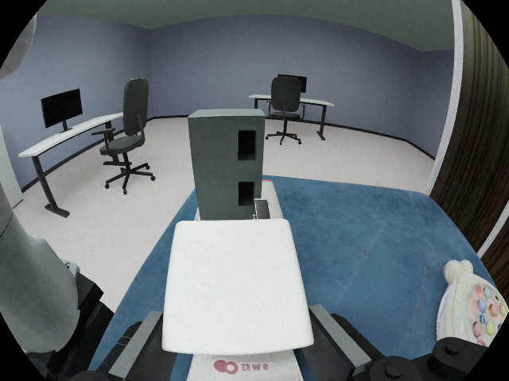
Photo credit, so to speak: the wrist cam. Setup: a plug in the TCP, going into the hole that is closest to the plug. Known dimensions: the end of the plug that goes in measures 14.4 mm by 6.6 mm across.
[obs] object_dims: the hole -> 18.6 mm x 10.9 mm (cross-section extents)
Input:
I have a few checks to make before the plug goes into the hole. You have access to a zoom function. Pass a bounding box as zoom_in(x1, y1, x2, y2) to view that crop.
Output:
zoom_in(160, 100, 350, 290)
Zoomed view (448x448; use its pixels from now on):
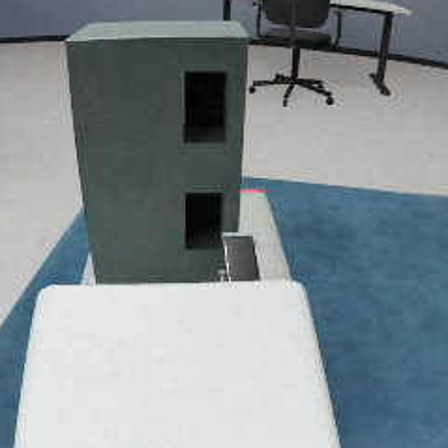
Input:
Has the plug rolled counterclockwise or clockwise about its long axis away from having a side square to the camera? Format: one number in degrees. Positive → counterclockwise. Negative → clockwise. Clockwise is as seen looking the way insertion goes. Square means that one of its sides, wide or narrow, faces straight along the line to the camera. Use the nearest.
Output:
-9
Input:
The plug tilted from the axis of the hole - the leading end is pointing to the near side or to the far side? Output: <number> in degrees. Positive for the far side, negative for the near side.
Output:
-14
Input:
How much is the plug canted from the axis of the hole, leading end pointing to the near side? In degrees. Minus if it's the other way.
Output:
+14
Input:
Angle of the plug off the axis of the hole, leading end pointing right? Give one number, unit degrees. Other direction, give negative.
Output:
-1
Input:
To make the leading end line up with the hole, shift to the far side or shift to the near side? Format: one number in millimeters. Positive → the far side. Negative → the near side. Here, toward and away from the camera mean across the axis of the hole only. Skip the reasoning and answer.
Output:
+8.1
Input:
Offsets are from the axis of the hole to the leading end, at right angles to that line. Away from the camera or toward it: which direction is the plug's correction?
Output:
Away from the camera.
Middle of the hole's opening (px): (203, 222)
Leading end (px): (234, 252)
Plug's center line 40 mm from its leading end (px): (257, 427)
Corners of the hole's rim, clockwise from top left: (183, 193), (224, 193), (222, 249), (184, 249)
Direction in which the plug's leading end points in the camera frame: [-0.09, -0.71, 0.70]
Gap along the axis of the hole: 26.1 mm
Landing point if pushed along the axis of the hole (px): (227, 195)
